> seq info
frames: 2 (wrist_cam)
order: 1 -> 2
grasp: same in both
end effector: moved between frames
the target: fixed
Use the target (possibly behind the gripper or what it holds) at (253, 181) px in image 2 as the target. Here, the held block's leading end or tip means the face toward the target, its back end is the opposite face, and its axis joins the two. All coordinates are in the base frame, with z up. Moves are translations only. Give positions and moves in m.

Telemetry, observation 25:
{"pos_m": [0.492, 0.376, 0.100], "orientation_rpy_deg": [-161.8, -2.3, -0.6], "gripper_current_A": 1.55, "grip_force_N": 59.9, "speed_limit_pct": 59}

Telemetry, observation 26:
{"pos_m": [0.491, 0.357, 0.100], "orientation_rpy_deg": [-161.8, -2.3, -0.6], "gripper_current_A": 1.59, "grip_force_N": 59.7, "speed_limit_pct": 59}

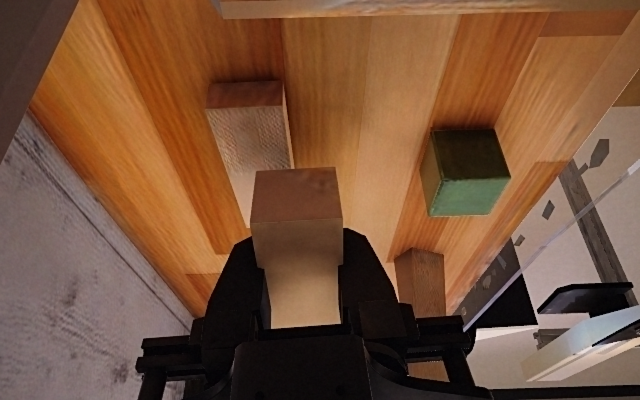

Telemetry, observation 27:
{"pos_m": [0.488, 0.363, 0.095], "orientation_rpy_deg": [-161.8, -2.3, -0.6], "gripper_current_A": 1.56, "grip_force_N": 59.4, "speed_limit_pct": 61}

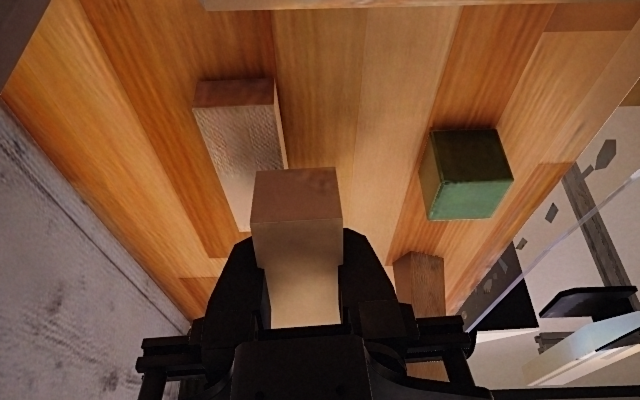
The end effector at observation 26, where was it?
[0.491, 0.357, 0.100]
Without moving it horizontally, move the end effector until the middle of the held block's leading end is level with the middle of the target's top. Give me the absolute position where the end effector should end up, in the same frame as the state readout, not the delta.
[0.488, 0.363, 0.070]
